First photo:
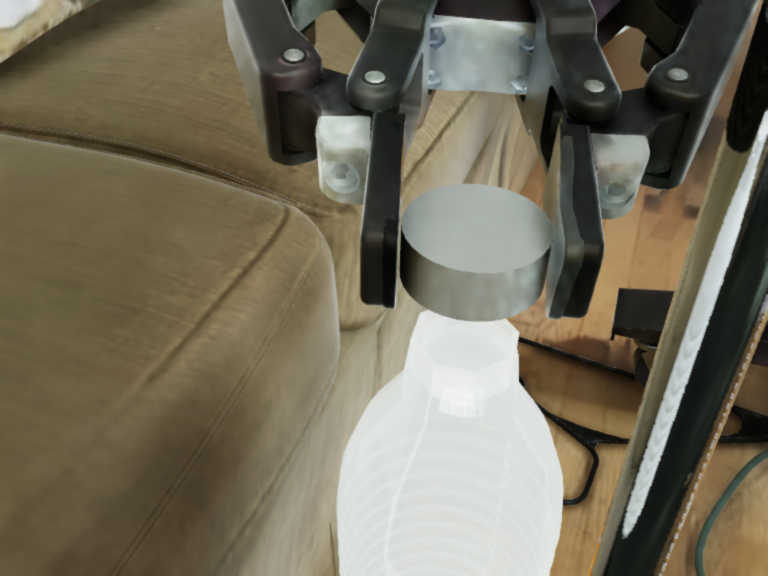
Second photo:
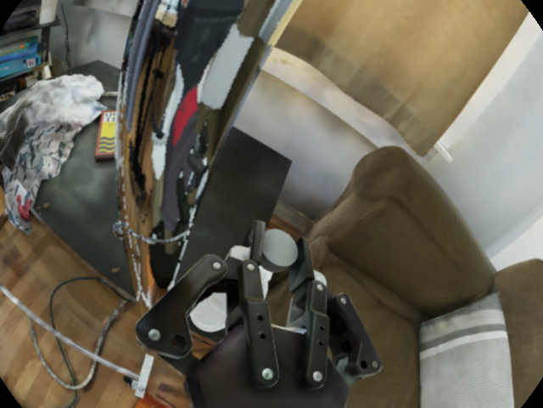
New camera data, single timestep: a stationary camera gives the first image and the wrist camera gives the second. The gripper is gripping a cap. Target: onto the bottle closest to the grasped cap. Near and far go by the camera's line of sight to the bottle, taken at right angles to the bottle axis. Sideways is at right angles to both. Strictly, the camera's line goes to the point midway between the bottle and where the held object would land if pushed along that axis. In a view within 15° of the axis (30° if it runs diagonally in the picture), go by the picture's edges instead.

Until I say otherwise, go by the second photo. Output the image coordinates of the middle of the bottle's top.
(259, 268)
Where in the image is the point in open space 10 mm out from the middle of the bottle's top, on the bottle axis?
(265, 263)
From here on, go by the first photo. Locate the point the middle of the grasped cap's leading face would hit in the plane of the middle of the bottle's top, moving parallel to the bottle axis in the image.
(464, 345)
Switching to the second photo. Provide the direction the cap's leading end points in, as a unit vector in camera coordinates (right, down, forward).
[-0.44, 0.59, 0.68]
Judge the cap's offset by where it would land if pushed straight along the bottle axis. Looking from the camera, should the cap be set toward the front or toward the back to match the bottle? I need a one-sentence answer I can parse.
It should be set toward the front.
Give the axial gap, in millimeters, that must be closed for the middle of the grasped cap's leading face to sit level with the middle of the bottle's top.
21.0 mm
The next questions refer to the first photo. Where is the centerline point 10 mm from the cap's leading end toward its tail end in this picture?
(476, 233)
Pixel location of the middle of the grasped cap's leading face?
(471, 273)
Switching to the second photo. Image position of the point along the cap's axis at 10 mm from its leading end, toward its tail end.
(278, 248)
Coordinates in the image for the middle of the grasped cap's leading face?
(272, 254)
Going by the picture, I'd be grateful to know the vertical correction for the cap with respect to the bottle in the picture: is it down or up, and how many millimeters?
Down, 1.6 mm
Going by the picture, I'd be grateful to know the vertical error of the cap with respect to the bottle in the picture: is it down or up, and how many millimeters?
Up, 1.6 mm
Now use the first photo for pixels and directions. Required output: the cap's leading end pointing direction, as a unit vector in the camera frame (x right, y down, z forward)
[-0.02, 0.76, 0.64]
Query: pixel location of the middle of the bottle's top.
(465, 336)
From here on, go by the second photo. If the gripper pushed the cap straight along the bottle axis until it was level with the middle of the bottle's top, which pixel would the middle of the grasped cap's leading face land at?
(260, 265)
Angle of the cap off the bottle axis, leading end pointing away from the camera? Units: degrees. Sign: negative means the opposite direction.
1
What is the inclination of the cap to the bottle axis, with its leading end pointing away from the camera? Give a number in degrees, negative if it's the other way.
1
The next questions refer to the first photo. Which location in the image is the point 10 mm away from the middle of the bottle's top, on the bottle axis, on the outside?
(468, 303)
